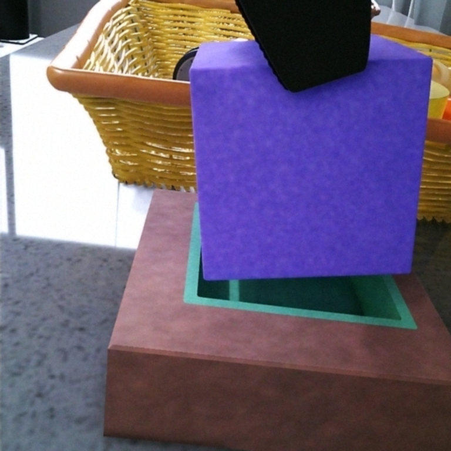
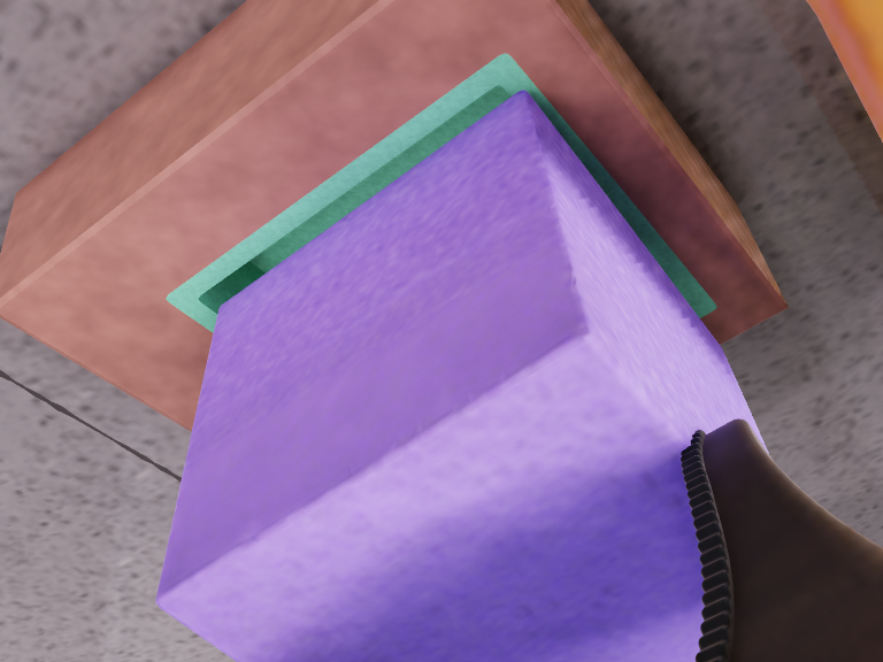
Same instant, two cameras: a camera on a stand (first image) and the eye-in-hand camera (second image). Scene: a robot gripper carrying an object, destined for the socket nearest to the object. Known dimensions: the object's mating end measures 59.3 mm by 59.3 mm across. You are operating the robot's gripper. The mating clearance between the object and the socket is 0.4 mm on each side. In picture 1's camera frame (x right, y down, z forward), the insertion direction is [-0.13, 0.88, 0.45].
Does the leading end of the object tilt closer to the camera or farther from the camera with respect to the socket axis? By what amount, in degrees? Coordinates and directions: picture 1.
Closer, 1°
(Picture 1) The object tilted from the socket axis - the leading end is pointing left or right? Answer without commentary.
Right
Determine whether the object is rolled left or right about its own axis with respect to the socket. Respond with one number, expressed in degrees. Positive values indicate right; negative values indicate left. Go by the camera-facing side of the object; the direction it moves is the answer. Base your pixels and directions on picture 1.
-1
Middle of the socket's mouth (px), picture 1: (290, 256)
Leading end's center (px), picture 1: (296, 234)
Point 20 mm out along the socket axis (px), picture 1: (301, 202)
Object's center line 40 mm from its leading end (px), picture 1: (296, 115)
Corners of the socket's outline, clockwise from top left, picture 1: (204, 207), (358, 226), (402, 320), (196, 297)
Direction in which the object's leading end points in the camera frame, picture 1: [0.05, 0.91, 0.41]
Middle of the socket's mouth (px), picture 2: (455, 303)
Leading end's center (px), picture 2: (477, 327)
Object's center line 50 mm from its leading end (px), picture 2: (508, 560)
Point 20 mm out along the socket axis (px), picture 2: (471, 392)
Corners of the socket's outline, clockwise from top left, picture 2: (194, 299), (499, 83), (693, 306), (423, 460)
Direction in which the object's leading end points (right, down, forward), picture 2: [-0.05, -0.58, 0.81]
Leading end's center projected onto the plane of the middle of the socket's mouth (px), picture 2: (471, 298)
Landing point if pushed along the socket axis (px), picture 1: (292, 252)
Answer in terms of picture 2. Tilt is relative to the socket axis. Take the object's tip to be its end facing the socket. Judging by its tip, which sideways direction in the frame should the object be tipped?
Left
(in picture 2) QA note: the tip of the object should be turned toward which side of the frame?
Left
